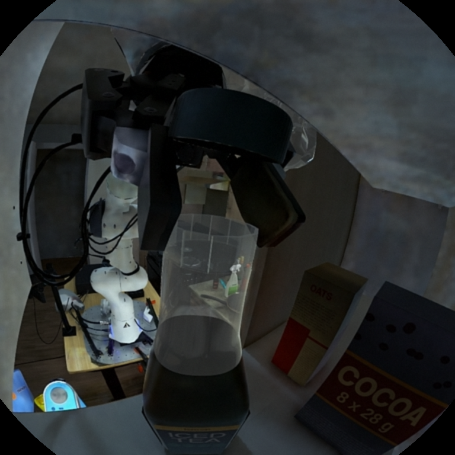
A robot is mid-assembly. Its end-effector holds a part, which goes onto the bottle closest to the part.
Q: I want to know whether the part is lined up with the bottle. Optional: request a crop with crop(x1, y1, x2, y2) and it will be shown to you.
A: crop(100, 60, 340, 300)
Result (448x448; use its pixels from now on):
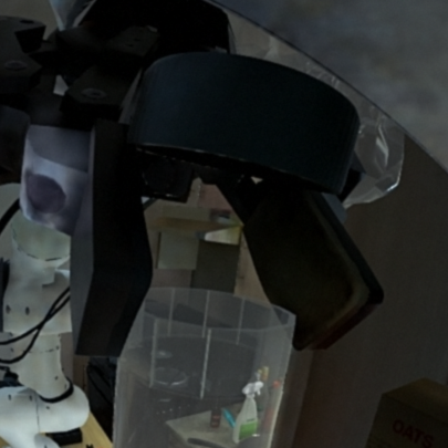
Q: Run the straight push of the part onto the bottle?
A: Not yet. Swing the part's top 5° to the left and 6° further from the camera, pivoting on its leading end. Shift the part 1.0 mm to the left and 2.1 mm further from the camera. Then push it straight on.
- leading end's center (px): [233, 168]
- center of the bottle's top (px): [208, 304]
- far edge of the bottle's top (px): [211, 289]
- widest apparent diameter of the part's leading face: 221 px
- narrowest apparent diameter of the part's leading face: 13 px
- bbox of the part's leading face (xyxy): [126, 144, 341, 196]
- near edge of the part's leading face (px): [234, 159]
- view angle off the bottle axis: 78°
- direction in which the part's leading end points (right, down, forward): [-0.23, 0.92, 0.32]
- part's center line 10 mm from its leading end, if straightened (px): [241, 118]
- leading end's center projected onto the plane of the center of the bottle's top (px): [213, 307]
